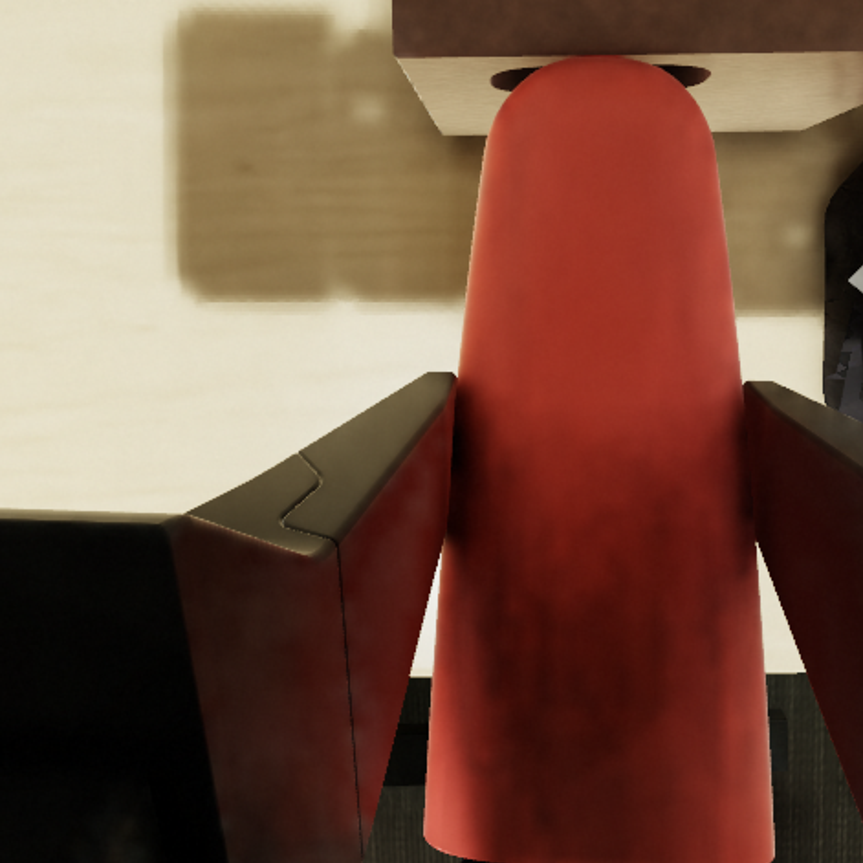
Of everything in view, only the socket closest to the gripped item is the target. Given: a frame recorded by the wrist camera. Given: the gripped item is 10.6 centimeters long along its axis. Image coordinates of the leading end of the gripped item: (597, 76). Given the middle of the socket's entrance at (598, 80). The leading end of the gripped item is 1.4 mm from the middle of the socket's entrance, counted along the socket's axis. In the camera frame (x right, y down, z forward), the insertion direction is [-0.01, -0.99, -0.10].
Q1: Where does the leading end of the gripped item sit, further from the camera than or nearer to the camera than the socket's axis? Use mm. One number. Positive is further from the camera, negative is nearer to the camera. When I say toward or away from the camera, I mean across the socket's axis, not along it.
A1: -9.7
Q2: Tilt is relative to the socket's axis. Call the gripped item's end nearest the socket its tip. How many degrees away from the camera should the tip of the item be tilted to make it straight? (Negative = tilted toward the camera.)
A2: -20°
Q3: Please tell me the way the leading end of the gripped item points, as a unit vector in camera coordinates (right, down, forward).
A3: [0.03, -0.97, 0.25]
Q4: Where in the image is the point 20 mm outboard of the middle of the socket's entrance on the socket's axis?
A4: (598, 200)
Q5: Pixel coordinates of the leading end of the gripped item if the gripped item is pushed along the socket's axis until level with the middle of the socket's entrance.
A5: (597, 66)
